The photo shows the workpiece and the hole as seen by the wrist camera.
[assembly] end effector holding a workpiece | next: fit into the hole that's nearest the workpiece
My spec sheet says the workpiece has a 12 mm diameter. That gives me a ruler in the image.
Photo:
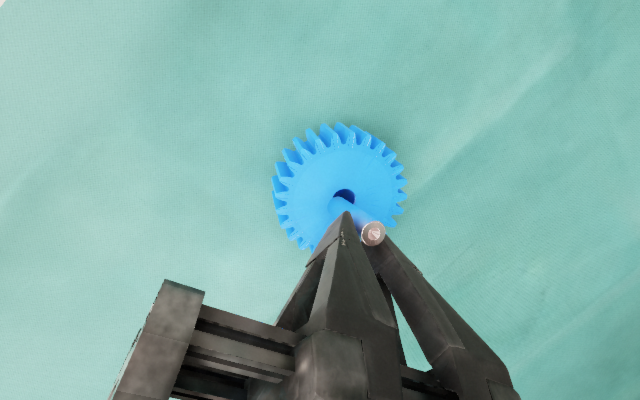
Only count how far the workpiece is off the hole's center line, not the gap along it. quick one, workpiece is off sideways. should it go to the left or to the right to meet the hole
to the right

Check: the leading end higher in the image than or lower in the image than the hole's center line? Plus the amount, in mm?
0.9 mm lower

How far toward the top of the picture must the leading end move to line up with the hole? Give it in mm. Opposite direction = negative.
0.9

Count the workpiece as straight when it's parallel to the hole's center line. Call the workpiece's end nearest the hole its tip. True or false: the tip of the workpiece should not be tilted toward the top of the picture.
False

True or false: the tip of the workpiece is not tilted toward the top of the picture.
True

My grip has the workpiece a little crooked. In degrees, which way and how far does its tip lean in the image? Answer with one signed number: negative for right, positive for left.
5°
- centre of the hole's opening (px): (343, 200)
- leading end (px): (336, 206)
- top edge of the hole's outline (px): (344, 189)
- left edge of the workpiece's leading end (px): (326, 207)
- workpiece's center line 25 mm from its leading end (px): (353, 218)
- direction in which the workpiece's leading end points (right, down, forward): [-0.28, -0.23, 0.93]
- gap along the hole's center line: 6.2 mm
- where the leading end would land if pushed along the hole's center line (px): (334, 202)
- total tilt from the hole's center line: 10 degrees
